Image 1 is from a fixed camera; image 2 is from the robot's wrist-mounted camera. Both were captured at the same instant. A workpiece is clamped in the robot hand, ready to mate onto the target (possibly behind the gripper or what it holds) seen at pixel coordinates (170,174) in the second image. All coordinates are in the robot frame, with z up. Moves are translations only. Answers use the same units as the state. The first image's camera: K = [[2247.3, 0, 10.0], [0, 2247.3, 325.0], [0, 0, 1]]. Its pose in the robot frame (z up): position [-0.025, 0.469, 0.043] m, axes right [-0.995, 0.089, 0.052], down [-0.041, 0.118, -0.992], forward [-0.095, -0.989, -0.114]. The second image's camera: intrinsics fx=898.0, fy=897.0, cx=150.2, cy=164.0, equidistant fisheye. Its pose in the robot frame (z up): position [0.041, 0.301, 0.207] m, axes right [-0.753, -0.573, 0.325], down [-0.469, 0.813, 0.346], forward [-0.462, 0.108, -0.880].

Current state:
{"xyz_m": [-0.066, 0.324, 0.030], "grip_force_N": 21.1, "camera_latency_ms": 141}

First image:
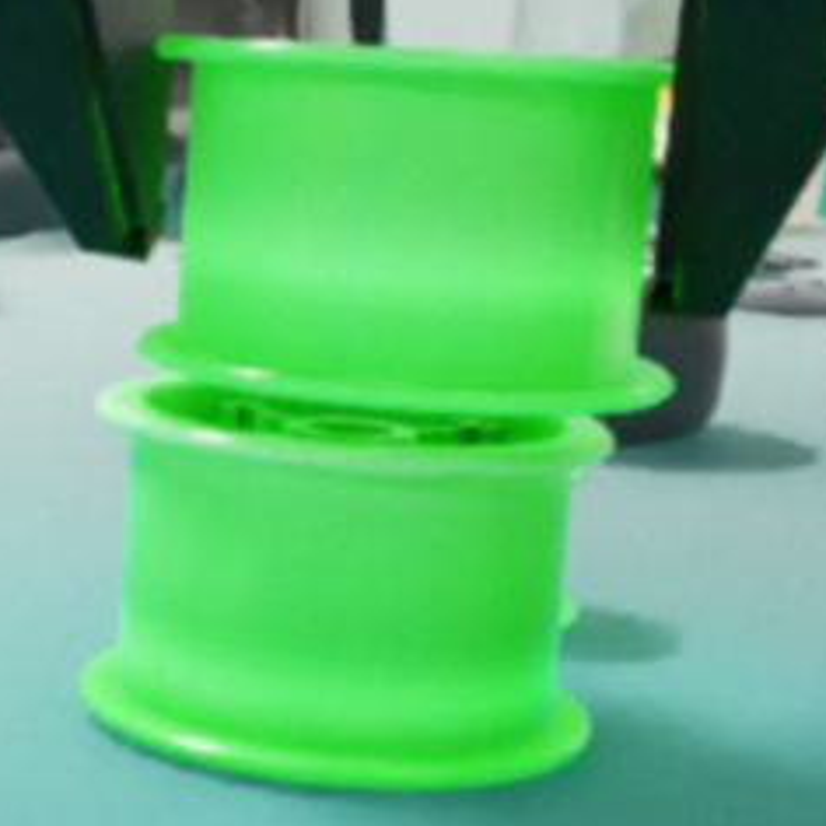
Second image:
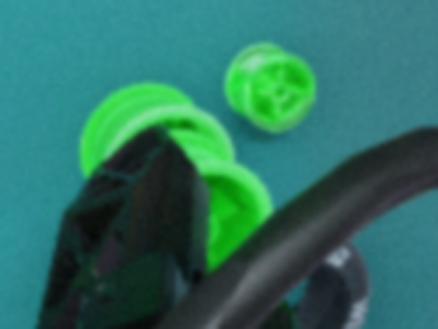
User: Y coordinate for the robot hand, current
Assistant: 0.324
